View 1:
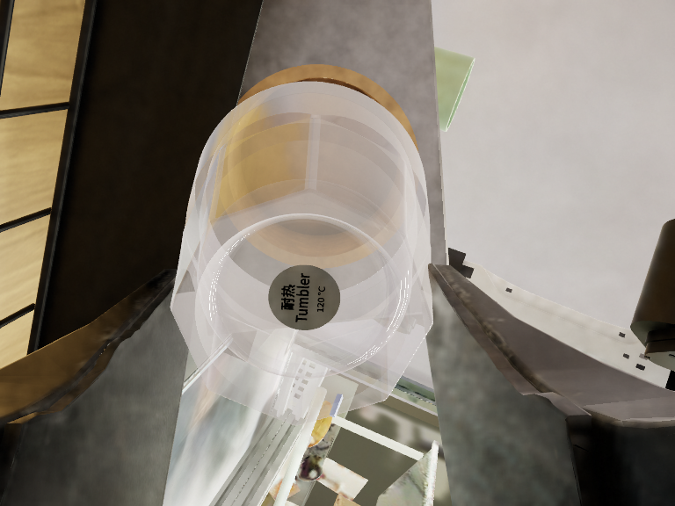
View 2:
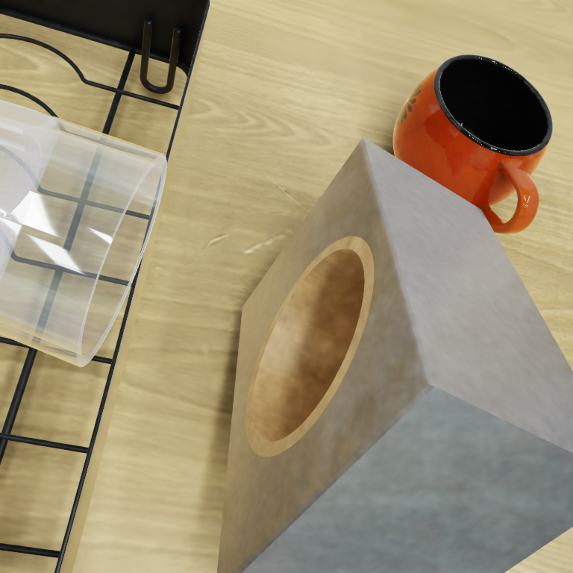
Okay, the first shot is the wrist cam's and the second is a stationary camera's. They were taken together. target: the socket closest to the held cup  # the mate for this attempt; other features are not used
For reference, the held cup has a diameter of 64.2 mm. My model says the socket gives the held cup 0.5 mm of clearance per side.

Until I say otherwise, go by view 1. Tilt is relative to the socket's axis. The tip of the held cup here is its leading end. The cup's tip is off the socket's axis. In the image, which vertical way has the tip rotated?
Up
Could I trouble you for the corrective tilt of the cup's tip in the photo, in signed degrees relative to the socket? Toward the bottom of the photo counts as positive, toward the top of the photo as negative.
+7°
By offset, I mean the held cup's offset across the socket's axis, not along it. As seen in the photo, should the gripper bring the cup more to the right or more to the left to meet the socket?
It should bring it more to the right.
